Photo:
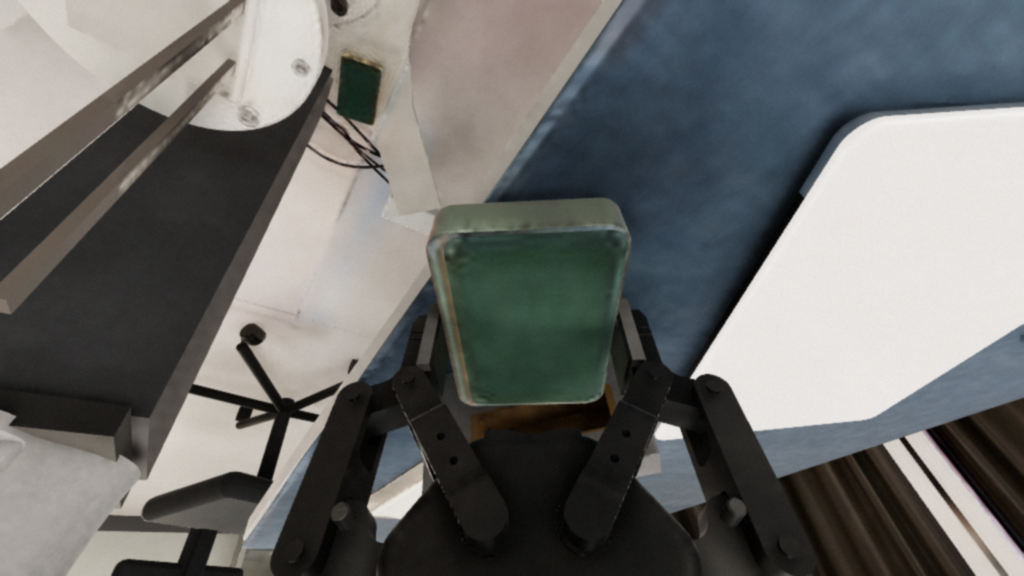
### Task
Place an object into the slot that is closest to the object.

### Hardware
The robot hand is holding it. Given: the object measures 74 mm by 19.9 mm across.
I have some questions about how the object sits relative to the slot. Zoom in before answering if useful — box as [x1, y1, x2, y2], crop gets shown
[310, 140, 730, 560]
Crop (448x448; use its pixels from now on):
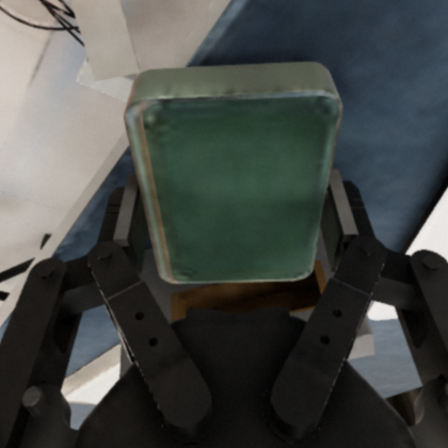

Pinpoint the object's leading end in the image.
[235, 266]

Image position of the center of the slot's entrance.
[246, 298]

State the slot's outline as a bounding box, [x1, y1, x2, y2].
[177, 263, 323, 334]

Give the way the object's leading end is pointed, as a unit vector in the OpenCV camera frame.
[0.04, 0.75, 0.66]

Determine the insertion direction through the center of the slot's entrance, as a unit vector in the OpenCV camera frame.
[0.30, 0.61, 0.73]

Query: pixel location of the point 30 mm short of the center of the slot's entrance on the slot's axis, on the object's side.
[230, 275]

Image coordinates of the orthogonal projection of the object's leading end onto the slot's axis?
[236, 284]

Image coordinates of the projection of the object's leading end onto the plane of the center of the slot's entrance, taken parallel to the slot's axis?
[244, 281]

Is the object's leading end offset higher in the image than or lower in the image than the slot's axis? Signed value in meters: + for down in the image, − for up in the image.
-0.0098

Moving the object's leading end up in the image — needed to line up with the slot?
no

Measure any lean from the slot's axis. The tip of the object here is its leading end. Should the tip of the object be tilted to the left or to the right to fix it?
The tip should be tilted to the right.

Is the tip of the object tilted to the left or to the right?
The tip is tilted to the left.

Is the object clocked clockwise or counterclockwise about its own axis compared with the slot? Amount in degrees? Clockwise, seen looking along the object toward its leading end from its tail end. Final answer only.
4° clockwise

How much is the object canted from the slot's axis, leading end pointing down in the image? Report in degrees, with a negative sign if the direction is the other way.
+9

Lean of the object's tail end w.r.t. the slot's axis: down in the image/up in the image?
up

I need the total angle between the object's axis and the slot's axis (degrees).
17
